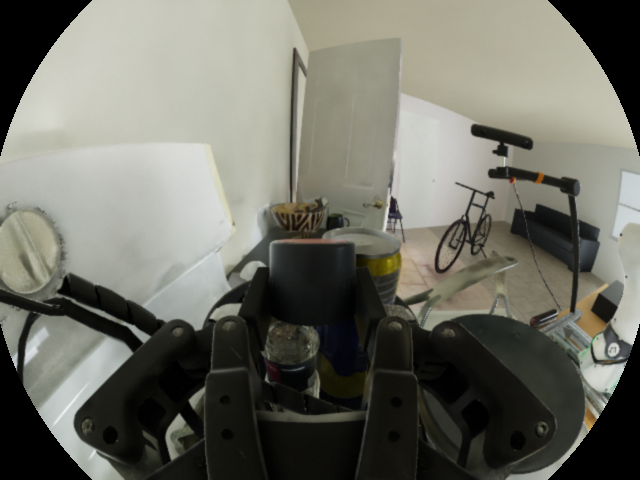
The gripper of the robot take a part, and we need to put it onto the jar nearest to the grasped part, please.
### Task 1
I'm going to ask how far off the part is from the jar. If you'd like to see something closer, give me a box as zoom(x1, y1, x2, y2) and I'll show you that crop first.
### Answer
zoom(210, 210, 420, 420)
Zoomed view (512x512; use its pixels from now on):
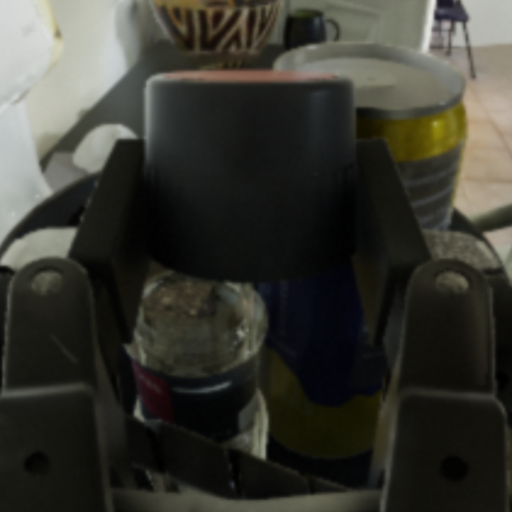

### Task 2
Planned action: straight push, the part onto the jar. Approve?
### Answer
No. Swing the part's top 17° closer to the camera, pivoting on its lower end. Move the part 14 mm left and 18 mm farther from the camera. Then push it straight on.
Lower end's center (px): (250, 239)
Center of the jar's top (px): (189, 281)
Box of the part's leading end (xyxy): [142, 208, 358, 284]
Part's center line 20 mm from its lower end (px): (250, 144)
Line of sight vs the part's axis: 70°
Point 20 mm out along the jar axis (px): (185, 218)
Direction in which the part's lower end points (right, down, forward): [0.00, 1.00, 0.06]
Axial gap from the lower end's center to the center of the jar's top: 27 mm
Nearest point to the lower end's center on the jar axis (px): (183, 194)
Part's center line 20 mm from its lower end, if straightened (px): (251, 154)
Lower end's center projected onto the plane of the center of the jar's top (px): (249, 329)
